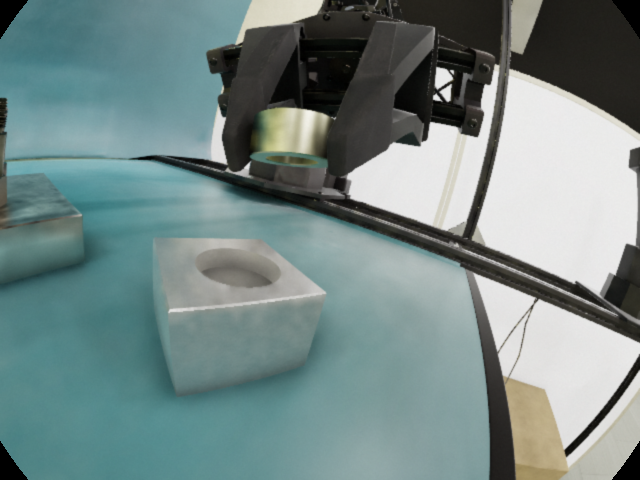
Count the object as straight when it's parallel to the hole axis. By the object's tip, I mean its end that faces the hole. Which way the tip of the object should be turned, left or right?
It should be turned to the left.

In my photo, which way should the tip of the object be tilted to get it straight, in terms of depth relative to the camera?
Away from the camera

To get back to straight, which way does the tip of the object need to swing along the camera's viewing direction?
Away from the camera

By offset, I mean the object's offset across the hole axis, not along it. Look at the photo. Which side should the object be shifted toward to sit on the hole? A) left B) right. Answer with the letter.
A

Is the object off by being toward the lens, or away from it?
Away from the lens, 1.7 mm.

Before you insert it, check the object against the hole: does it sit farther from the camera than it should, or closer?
Farther

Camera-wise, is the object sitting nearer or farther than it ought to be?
farther
